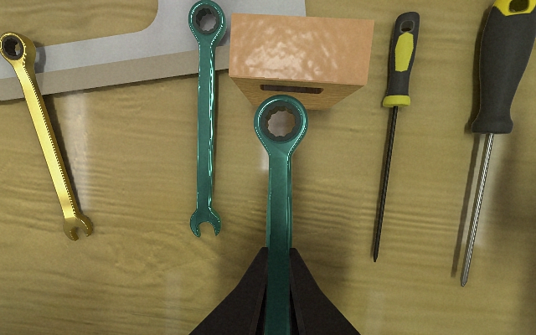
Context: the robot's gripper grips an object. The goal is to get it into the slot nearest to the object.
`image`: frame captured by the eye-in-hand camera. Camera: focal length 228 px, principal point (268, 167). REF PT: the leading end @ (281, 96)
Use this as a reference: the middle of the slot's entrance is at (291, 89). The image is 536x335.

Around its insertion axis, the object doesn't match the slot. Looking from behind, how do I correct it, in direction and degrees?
Clockwise by 7°
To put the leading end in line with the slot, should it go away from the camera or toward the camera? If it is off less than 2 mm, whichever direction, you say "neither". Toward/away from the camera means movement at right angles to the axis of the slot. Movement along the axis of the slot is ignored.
Away
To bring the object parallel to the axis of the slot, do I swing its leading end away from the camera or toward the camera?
Toward
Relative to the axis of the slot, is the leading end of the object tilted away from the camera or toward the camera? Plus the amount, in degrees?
Away, 8°
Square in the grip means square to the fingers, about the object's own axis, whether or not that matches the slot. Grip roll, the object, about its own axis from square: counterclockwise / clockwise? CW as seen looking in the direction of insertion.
Counterclockwise
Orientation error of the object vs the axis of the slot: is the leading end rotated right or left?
Left
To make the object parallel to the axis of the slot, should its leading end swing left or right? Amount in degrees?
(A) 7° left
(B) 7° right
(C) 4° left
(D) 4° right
D
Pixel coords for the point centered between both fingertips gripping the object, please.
(278, 257)
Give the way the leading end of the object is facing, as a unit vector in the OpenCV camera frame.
[0.02, -1.00, 0.02]
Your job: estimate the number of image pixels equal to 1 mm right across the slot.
2.1
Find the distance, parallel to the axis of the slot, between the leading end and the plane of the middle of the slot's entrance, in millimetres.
4 mm
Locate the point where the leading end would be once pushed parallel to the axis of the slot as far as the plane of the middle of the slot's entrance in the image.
(282, 87)
